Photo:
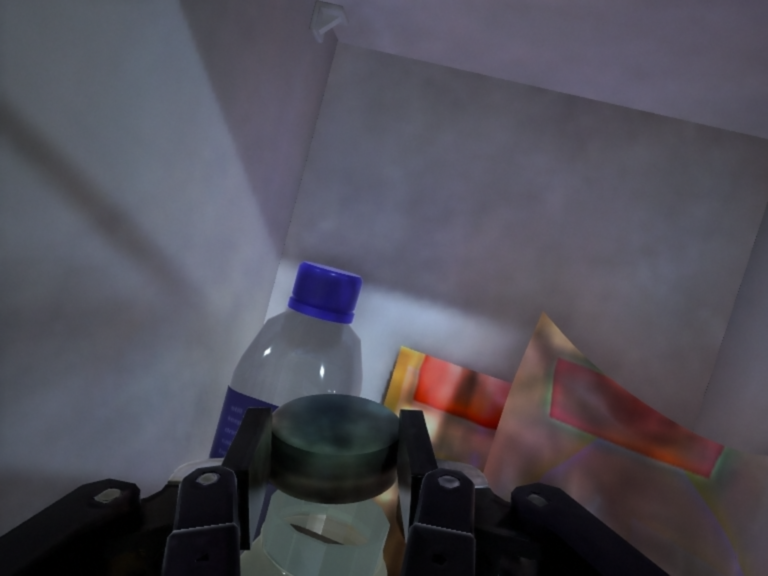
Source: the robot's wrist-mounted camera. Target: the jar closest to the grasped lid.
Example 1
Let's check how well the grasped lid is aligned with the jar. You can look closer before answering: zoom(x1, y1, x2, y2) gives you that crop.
zoom(210, 316, 470, 576)
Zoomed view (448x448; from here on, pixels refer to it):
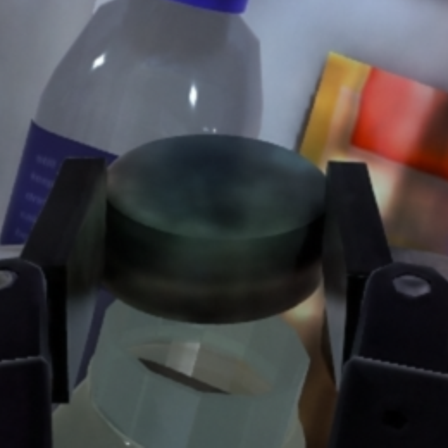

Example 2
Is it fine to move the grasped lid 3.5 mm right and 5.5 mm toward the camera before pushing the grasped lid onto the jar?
Not yet. Tilt the grasped lid's top 10° right and 6° away from the camera, pivoting on its bottom. Then make that move, and slide it straight on.
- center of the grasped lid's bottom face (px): (211, 255)
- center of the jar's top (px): (208, 334)
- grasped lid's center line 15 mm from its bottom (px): (217, 182)
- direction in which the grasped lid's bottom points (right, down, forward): [-0.10, 0.98, 0.16]
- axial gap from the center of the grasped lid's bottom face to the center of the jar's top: 12.2 mm
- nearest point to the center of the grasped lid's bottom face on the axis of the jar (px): (225, 273)
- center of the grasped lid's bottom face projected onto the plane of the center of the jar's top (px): (194, 315)
